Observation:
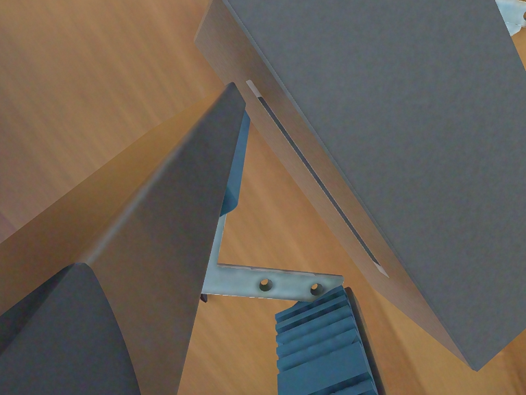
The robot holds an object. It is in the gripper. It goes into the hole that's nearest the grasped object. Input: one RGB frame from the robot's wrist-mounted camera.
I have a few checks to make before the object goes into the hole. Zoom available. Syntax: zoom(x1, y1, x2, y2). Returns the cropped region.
zoom(170, 30, 450, 310)
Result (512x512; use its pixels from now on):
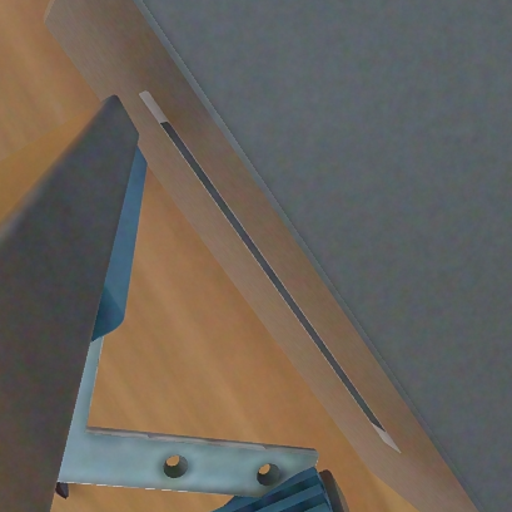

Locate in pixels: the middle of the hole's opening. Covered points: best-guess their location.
[280, 288]

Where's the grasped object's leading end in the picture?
[234, 323]

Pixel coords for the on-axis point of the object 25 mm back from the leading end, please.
[80, 432]

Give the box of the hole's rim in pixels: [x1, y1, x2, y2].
[159, 121, 386, 433]

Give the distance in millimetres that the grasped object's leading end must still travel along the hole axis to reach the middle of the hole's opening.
8 mm

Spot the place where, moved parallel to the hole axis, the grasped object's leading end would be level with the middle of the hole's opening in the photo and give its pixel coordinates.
[279, 286]

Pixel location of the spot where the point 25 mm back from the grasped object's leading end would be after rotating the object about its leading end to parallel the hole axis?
[88, 444]

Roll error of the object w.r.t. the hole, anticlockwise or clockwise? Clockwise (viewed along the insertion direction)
Clockwise

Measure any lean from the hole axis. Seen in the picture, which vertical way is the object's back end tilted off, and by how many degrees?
Up, 4°

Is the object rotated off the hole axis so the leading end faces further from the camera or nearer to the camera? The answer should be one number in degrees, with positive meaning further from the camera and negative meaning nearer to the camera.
-2

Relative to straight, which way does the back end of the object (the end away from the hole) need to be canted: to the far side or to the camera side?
Camera side
